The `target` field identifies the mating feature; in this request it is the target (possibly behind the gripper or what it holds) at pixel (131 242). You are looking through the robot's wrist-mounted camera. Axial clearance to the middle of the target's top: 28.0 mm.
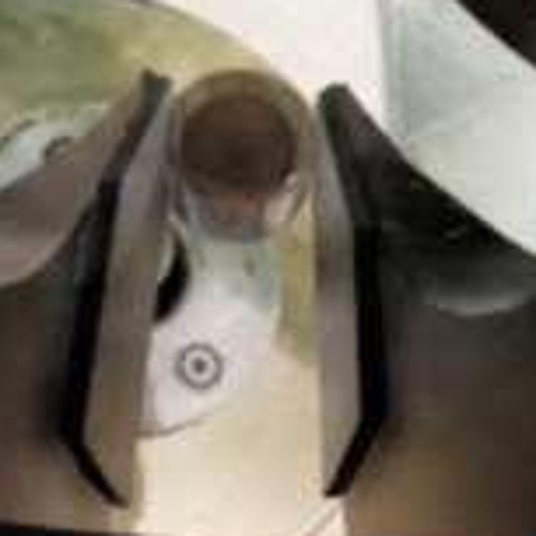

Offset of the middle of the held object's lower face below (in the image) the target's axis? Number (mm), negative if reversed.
-4.0

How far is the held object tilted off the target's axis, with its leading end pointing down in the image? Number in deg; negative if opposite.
2.2
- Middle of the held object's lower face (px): (237, 179)
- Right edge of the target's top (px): (176, 250)
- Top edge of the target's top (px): (133, 198)
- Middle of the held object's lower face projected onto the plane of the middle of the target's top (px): (175, 231)
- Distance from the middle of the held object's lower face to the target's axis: 9.8 mm
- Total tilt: 24.9°
